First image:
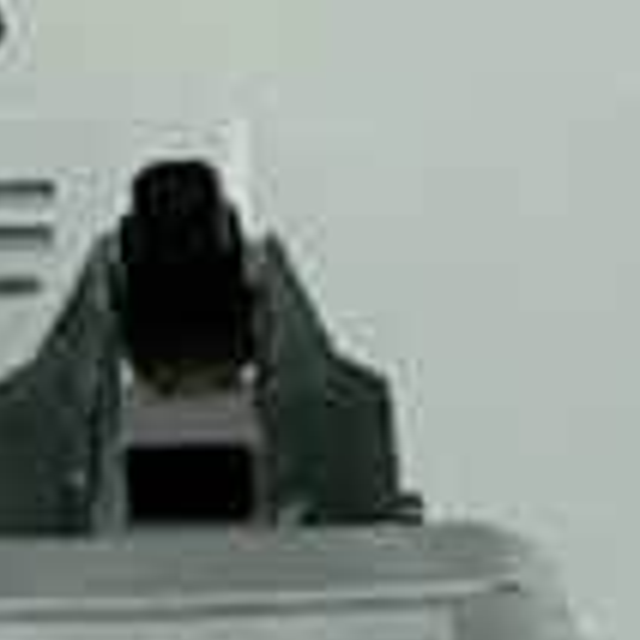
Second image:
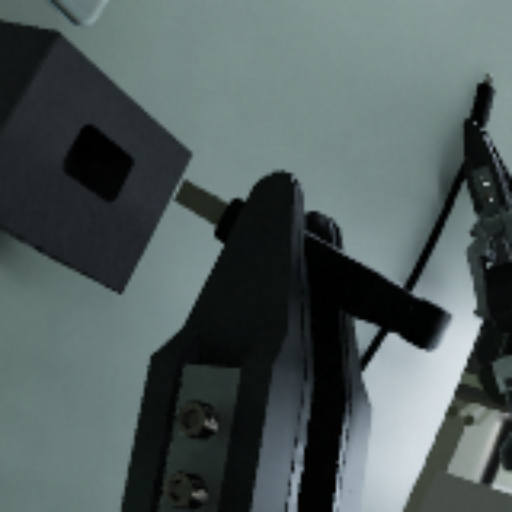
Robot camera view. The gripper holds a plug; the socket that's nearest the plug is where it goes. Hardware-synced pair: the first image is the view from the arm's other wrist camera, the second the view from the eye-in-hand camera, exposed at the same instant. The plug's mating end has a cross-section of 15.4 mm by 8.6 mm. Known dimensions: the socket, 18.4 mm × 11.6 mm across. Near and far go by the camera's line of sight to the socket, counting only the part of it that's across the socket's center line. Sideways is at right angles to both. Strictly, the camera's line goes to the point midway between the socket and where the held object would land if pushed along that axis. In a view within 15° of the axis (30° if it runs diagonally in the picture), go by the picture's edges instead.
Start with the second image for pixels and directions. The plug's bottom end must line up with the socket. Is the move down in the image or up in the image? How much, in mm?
0.1 mm up
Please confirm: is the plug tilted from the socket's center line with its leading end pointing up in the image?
yes
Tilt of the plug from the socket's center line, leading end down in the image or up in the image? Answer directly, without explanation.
up
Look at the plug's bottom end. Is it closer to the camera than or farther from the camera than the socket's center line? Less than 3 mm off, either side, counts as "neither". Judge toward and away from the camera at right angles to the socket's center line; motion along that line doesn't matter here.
neither
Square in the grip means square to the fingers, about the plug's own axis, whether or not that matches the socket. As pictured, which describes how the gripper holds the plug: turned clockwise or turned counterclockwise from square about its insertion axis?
It's held turned counterclockwise from square.
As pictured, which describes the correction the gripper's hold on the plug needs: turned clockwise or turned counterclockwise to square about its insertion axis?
It needs to be turned clockwise.
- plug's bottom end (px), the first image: (194, 383)
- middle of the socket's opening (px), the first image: (187, 482)
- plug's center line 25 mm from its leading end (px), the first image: (187, 305)
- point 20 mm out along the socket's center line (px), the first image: (182, 411)
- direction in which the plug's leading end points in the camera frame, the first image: [0.06, 0.49, 0.87]
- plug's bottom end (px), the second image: (197, 198)
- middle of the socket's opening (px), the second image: (99, 164)
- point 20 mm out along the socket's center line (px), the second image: (166, 187)
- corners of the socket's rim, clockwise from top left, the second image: (86, 119), (136, 160), (112, 206), (59, 168)
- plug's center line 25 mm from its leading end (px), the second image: (295, 255)
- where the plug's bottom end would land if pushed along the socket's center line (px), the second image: (104, 166)
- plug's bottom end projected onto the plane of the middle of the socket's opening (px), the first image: (199, 480)
